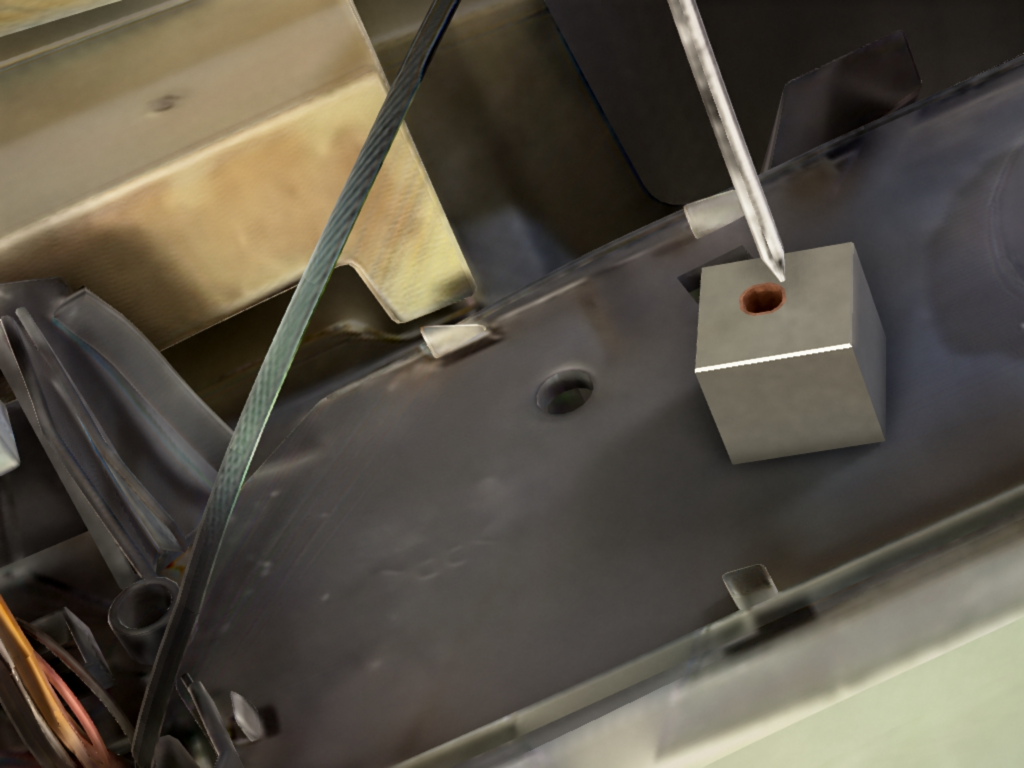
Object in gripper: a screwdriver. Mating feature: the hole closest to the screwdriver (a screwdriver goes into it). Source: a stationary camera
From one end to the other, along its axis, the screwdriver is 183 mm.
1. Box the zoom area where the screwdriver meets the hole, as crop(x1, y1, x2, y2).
crop(660, 90, 920, 350)
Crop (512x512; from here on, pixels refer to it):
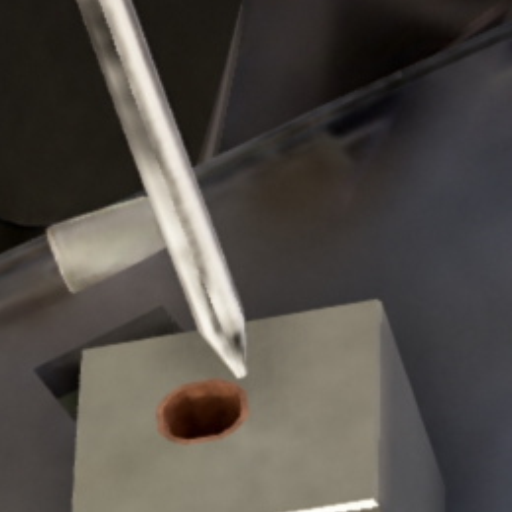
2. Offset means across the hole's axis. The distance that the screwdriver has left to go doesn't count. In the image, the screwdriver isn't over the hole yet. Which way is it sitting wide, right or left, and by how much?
Right, 4 mm
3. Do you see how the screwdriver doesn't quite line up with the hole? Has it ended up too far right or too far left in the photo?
It's ended up too far right.
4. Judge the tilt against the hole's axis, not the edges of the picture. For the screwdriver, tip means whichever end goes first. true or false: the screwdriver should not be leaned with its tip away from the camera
false
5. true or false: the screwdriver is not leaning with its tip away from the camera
true
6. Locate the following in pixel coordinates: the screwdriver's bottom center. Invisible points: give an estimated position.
[241, 374]
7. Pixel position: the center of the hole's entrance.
[201, 411]
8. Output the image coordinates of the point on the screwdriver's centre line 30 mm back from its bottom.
[134, 91]
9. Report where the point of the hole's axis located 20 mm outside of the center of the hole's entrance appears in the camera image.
[142, 254]
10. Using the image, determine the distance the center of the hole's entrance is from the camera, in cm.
56.3 cm
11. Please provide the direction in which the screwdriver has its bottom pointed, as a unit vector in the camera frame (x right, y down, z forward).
[0.35, 0.80, 0.48]
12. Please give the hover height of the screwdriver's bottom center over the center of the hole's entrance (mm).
3 mm
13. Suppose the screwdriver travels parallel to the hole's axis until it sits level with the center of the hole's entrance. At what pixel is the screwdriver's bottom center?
[249, 397]
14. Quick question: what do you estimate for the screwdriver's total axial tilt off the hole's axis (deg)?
14°
